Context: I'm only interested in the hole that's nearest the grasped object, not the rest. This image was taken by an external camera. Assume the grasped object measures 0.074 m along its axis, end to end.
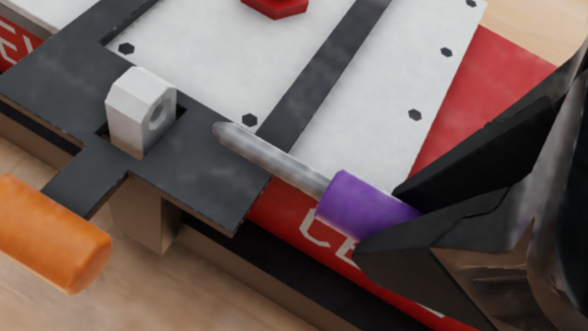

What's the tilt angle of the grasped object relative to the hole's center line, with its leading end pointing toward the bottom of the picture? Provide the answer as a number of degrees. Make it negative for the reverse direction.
0.3

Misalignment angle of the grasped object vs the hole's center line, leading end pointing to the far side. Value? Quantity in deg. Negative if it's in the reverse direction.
3.0

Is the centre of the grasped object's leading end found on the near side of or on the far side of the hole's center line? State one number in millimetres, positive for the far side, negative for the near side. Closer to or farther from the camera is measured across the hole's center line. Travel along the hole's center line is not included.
-6.6

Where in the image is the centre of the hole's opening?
(159, 113)

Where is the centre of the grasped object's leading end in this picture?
(214, 125)

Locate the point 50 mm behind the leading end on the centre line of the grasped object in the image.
(380, 222)

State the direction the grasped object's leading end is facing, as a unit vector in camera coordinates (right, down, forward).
[-0.86, -0.50, 0.12]

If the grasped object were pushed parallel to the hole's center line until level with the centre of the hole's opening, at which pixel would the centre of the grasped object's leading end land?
(161, 94)

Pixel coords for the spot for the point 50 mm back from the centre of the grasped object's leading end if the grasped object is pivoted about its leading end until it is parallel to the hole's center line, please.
(378, 222)

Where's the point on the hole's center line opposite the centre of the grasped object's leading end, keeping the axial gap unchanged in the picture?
(210, 143)
